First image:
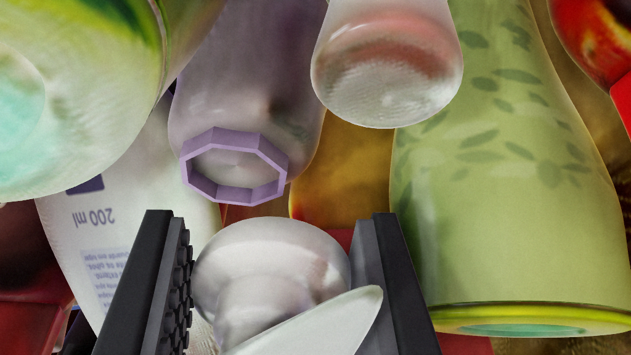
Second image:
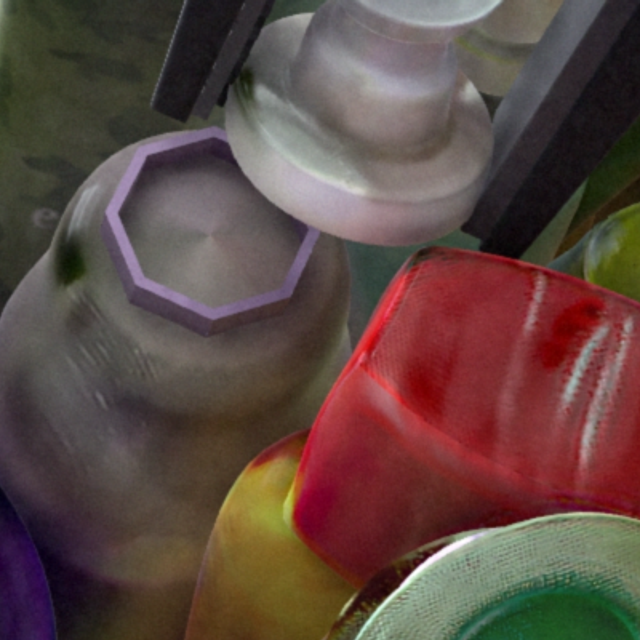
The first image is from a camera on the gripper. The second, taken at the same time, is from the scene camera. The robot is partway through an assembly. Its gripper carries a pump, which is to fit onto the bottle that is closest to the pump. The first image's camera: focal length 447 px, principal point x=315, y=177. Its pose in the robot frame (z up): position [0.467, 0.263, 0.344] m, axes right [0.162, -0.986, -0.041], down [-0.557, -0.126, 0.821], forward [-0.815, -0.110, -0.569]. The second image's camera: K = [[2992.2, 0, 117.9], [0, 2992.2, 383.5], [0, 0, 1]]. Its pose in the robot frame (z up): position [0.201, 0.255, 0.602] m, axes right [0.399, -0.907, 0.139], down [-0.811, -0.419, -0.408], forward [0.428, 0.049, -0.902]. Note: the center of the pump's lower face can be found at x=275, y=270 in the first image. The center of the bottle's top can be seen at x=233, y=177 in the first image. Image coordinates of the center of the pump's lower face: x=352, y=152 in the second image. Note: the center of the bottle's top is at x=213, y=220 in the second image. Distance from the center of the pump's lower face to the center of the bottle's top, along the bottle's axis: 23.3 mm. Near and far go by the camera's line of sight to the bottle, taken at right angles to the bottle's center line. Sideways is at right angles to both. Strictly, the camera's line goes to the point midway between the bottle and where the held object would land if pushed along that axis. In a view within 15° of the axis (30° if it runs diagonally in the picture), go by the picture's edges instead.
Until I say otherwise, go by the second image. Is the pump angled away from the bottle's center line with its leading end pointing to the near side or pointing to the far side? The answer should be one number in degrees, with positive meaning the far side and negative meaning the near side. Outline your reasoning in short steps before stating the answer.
If it were straight, the pump would be seen about 31° from end-on
It's seen about 51° from end-on
Its back end leans 51 - 31 = 20° to the far side, so its leading end points to the near side
Answer: -20
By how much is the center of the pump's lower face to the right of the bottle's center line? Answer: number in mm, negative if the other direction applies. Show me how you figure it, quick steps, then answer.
Leading end at x=352, y=152, bottle at x=213, y=220
Gap along the axis ≈ 23.3 mm
Pushed straight on, it lands at x=311, y=244
Its miss has a component of 100.4 px right
Scale that way ≈ 8.23 px/mm
Offset = 100.4 / 8.23 = 12.2 mm
Answer: 12.2
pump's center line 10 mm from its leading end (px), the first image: x=271, y=310
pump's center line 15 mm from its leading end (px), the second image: x=392, y=54
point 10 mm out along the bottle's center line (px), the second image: x=227, y=182
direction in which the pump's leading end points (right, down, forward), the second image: [-0.25, 0.67, 0.70]
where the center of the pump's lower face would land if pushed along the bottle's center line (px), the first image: x=284, y=177
